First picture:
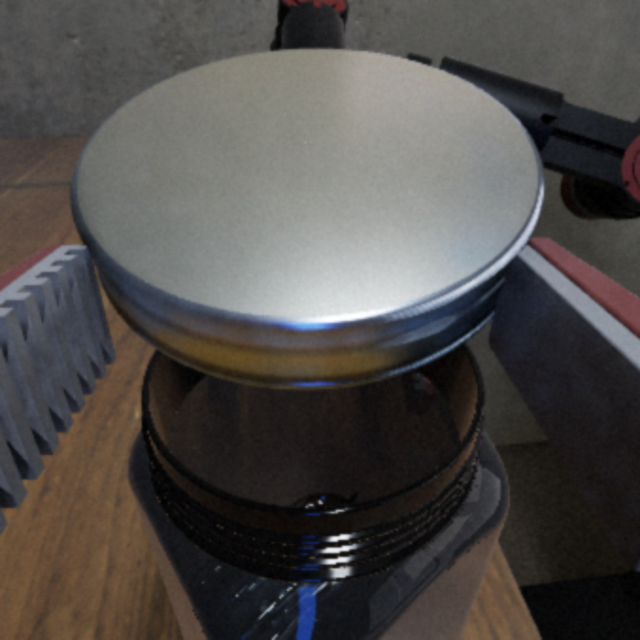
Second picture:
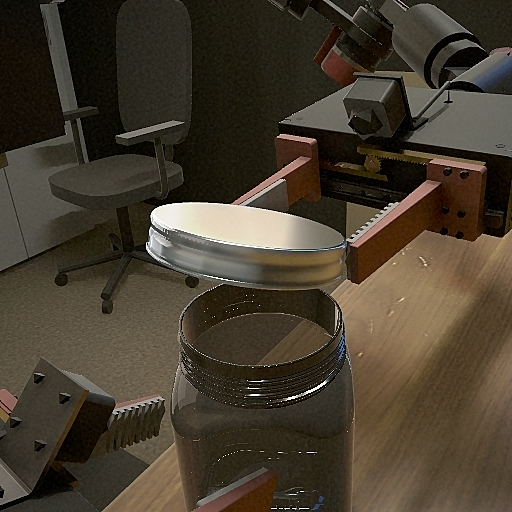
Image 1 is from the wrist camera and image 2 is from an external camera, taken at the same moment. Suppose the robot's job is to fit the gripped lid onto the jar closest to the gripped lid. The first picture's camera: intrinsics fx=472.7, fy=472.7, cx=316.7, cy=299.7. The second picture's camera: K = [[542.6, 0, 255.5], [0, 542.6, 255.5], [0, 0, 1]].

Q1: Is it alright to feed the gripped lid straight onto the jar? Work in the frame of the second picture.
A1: Not yet. Tilt the gripped lid's top 12° left and 12° closer to the camera, pivoting on its leading end. Move the gripped lid 5.3 mm right and 5.3 mm farther from the camera. Then slide it straight on.
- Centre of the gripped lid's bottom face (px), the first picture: (312, 212)
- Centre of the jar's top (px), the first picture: (312, 361)
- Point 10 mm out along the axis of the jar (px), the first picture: (312, 326)
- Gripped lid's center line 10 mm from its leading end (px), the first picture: (311, 171)
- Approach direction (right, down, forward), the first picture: [0.00, 0.83, 0.55]
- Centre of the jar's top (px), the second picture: (260, 315)
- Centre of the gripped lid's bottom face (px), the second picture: (244, 258)
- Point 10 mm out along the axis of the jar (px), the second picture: (259, 297)
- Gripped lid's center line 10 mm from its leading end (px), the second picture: (247, 235)
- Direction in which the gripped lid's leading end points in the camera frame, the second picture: [-0.15, 0.96, 0.25]
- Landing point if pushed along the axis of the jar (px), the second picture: (249, 323)
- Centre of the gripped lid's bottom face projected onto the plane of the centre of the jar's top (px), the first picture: (313, 341)
